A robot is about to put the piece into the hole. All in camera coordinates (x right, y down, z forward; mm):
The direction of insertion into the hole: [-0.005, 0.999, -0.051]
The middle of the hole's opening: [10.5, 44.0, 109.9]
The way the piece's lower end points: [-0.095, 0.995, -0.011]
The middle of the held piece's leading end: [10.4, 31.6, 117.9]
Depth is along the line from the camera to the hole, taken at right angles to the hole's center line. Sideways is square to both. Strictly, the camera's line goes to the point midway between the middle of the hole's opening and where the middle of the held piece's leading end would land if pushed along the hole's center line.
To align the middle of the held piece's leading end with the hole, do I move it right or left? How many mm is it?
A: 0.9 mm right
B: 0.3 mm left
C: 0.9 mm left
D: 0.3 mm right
A
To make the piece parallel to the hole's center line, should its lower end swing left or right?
right
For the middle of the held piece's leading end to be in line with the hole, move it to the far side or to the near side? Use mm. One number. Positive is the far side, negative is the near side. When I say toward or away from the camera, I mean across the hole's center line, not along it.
-7.3
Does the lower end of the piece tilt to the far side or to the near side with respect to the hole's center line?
far side
